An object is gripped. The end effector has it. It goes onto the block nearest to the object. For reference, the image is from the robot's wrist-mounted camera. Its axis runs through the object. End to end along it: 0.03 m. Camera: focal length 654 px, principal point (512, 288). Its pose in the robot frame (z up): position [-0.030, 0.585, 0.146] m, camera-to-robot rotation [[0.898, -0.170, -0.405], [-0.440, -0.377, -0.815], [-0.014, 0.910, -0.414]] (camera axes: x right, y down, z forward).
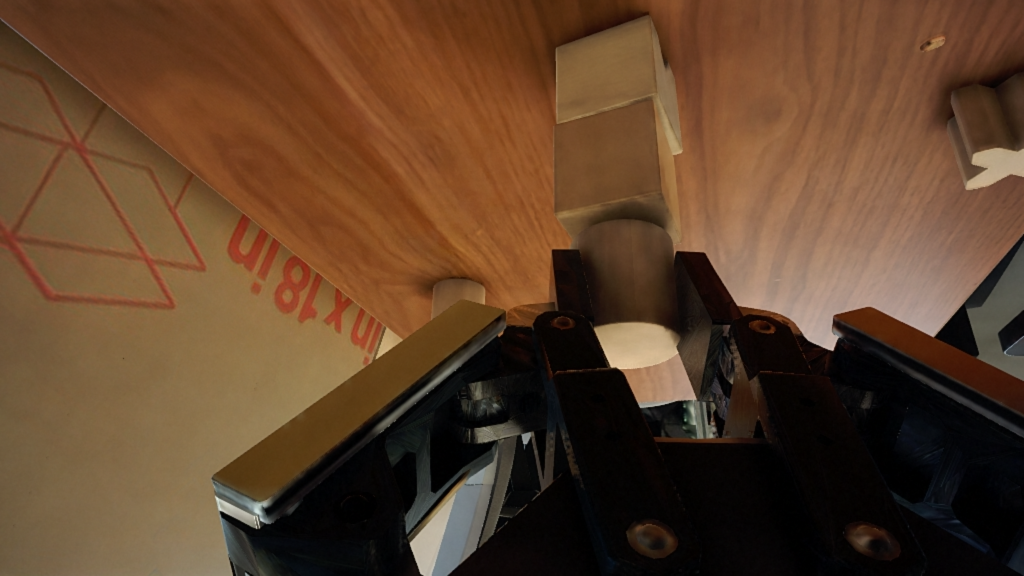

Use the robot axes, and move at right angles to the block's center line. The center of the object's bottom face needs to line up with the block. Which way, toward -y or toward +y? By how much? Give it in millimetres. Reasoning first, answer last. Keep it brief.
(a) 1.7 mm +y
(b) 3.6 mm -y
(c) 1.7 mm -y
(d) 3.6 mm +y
Move to the right ≈ 0.3 mm, along [0.96, -0.27, 0.00]
Move away from the viewer ≈ -3.8 mm, along [-0.27, -0.96, 0.00]
y: 0.3 × -0.27 + -3.8 × -0.96 = 3.6 mm
So: d

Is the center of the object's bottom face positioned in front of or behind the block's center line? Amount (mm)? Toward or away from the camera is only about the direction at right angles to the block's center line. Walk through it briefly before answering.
Leading end at (620, 248), block at (620, 230)
Gap along the axis ≈ 3.7 mm
Pushed straight on, it lands at (620, 236)
Its miss has a component of 6.7 px away from the viewer
Scale that way ≈ 1.75 px/mm
Offset = 6.7 / 1.75 = 3.8 mm
So: Behind, 3.8 mm

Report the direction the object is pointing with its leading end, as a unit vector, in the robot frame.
[-0.03, -0.09, -1.00]

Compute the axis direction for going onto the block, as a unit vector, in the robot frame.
[0.00, 0.00, -1.00]

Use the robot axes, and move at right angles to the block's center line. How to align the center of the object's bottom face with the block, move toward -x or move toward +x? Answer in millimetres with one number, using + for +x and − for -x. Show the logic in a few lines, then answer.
Move to the right ≈ 0.3 mm, along [0.96, -0.27, 0.00]
Move away from the viewer ≈ -3.8 mm, along [-0.27, -0.96, 0.00]
x: 0.3 × 0.96 + -3.8 × -0.27 = 1.3 mm
So: 1.3
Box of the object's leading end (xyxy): [569, 217, 672, 275]
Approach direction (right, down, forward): [0.01, -0.91, 0.41]
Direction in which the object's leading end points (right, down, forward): [0.03, -0.87, 0.50]
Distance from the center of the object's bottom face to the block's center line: 3.8 mm
